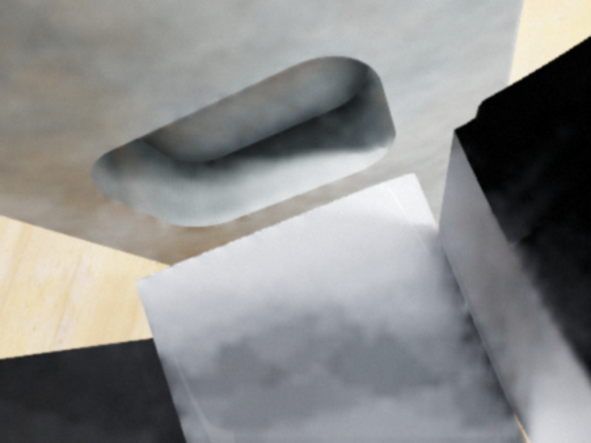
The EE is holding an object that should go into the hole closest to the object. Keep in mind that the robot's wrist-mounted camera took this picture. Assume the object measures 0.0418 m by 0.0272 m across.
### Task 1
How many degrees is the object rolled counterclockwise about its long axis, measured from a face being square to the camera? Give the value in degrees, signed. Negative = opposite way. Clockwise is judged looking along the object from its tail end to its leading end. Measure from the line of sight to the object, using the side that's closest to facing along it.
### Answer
18.4
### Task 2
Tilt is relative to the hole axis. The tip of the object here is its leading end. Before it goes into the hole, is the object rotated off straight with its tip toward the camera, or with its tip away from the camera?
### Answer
It's rotated with its tip toward the camera.
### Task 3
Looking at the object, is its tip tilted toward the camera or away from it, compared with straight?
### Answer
toward
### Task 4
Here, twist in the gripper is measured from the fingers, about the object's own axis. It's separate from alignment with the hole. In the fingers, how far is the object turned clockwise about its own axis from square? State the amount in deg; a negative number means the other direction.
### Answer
-0.2
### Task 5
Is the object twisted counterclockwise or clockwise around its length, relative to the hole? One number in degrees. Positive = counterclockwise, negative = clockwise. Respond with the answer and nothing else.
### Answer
0.6
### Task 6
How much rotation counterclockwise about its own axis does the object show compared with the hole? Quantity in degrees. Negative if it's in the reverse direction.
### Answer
0.6
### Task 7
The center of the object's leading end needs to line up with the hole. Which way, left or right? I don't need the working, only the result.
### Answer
Left
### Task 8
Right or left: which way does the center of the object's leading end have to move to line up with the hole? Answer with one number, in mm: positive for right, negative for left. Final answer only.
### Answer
-2.2
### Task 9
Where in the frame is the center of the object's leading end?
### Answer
[282, 227]
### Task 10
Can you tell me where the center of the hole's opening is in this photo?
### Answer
[254, 163]
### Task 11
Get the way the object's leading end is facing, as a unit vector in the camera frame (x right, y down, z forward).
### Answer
[-0.36, -0.93, 0.11]
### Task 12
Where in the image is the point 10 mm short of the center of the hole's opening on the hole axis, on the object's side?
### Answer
[264, 216]
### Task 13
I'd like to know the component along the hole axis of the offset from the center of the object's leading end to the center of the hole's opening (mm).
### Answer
12.4 mm
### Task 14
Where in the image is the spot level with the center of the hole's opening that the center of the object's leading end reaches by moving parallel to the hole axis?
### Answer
[267, 160]
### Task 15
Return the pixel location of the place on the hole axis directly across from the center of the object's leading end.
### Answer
[267, 231]
